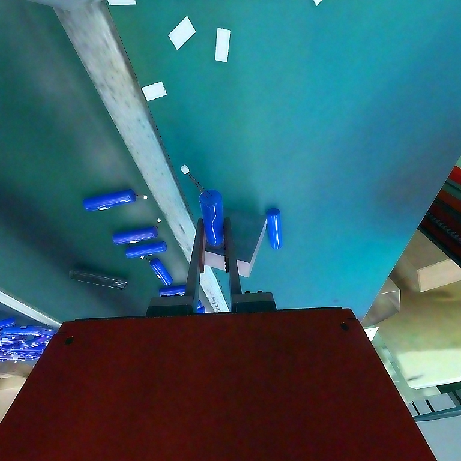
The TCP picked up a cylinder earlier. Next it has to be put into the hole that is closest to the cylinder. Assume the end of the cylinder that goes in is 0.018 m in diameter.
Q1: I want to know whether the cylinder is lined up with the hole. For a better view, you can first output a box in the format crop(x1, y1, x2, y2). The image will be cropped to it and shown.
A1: crop(160, 170, 260, 270)
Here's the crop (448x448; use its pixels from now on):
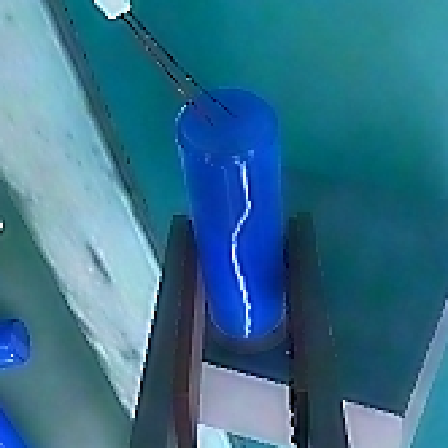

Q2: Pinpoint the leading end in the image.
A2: (247, 307)

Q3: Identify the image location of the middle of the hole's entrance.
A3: (250, 323)

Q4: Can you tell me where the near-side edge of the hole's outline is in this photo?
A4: (253, 353)

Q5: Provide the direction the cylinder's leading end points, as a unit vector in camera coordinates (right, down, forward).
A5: [0.00, 0.53, 0.85]

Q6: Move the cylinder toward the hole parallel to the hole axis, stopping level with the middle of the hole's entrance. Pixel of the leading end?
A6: (248, 322)

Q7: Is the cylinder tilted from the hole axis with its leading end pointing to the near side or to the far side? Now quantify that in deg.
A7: Far side, 16°
